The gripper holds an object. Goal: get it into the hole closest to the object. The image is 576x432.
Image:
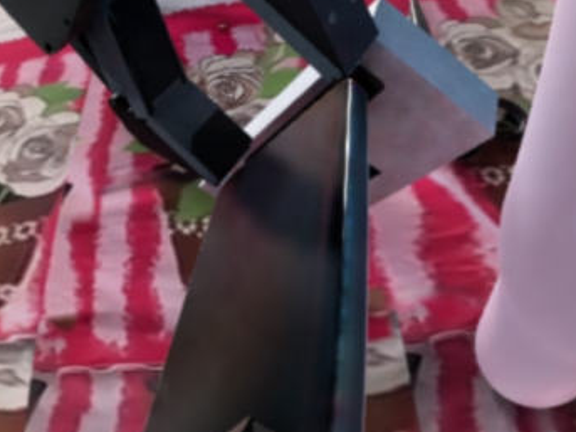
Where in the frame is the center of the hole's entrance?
(306, 129)
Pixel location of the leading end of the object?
(288, 137)
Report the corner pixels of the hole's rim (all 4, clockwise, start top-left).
(246, 159), (351, 67), (383, 91), (271, 176)
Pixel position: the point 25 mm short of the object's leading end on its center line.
(280, 178)
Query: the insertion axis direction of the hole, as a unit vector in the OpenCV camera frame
[0.34, -0.67, 0.66]
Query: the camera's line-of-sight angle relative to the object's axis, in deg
36
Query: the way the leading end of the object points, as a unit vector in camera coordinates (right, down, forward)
[0.13, -0.51, 0.85]
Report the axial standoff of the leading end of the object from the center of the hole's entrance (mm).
12
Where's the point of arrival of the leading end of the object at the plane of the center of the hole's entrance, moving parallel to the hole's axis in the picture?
(298, 115)
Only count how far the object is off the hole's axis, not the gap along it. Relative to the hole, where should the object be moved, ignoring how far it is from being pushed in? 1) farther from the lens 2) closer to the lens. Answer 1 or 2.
1
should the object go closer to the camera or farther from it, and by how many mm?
farther from the camera, 7 mm
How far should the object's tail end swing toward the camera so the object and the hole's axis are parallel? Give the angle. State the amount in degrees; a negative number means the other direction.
-17
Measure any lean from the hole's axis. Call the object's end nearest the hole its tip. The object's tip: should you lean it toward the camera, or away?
toward
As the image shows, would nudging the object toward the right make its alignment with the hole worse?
No
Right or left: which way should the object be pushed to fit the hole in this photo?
It should be pushed to the right.
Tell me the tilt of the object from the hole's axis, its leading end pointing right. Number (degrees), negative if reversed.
-8
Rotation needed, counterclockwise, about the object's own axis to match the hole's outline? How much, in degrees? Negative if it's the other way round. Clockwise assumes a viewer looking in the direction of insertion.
7
